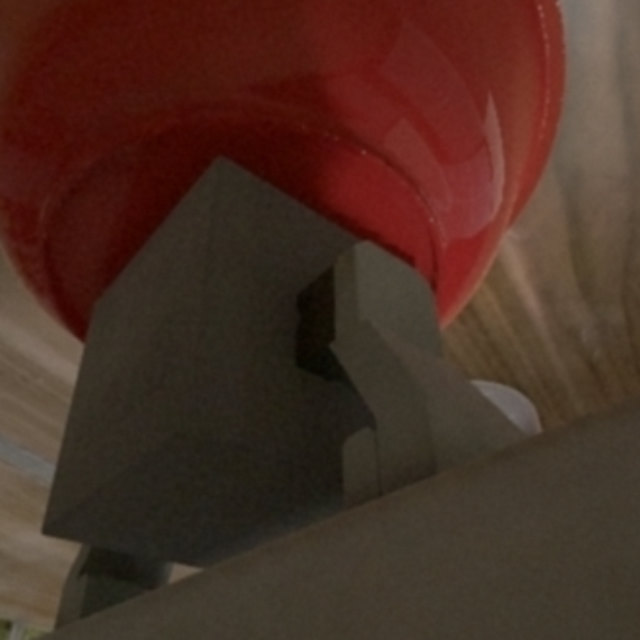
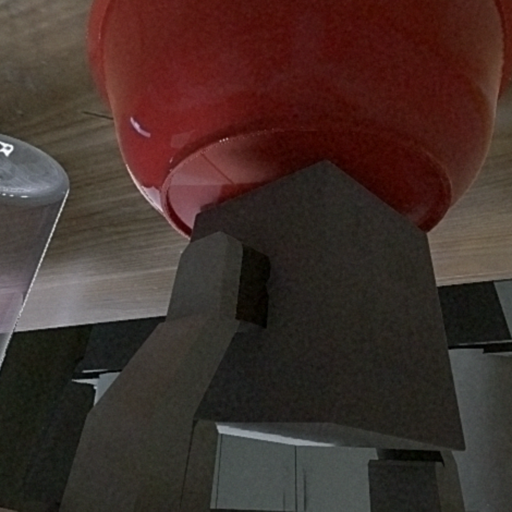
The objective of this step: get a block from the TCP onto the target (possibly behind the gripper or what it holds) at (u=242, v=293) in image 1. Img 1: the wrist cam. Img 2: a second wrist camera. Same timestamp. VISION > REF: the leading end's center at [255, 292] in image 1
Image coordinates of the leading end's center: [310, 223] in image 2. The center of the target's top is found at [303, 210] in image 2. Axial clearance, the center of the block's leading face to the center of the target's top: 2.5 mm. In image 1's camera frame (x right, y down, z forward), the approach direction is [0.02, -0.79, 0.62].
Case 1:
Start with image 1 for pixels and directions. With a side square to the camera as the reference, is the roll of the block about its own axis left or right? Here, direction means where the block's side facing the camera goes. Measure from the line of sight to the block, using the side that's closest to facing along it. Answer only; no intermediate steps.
Right
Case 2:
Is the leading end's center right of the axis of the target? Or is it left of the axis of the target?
Right
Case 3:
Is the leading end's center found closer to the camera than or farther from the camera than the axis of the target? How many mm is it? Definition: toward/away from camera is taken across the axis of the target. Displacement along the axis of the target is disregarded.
3.3 mm closer
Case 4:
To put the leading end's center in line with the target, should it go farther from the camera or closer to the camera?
Farther
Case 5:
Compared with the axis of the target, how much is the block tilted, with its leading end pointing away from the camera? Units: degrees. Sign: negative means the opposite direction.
-3
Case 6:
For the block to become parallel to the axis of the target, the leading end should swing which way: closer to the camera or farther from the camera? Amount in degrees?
3° farther
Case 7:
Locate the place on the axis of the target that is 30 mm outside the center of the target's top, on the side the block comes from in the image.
[234, 403]
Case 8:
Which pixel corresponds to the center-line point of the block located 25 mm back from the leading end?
[251, 388]
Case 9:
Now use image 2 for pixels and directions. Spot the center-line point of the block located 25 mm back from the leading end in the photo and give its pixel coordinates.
[309, 306]
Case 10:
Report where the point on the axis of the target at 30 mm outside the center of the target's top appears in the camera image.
[307, 313]
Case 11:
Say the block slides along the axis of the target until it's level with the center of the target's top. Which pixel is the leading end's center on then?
[310, 215]
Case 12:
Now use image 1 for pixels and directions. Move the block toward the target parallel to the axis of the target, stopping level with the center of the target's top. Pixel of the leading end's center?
[255, 284]
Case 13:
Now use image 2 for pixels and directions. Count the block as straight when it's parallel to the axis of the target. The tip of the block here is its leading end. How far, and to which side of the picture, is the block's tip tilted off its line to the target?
3° to the right
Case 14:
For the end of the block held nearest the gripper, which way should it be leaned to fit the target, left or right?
right
